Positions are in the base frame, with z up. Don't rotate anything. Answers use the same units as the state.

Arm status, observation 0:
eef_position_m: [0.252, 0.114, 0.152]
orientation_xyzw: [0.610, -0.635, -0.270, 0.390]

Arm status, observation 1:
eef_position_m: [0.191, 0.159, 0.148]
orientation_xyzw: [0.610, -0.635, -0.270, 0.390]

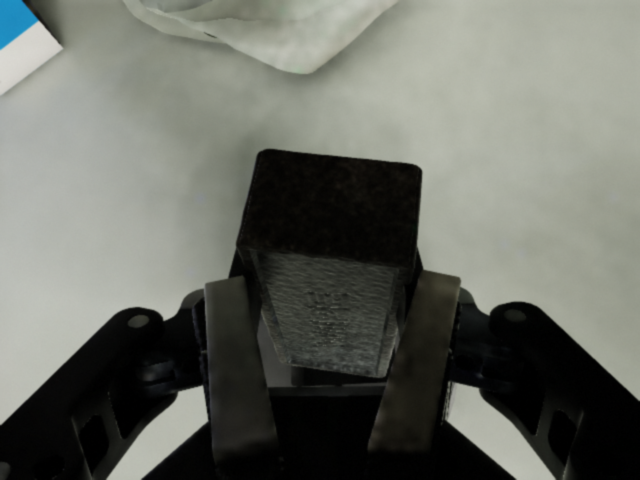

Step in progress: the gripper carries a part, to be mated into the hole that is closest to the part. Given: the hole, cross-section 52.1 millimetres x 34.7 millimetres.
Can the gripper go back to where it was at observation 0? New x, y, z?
[0.252, 0.114, 0.152]
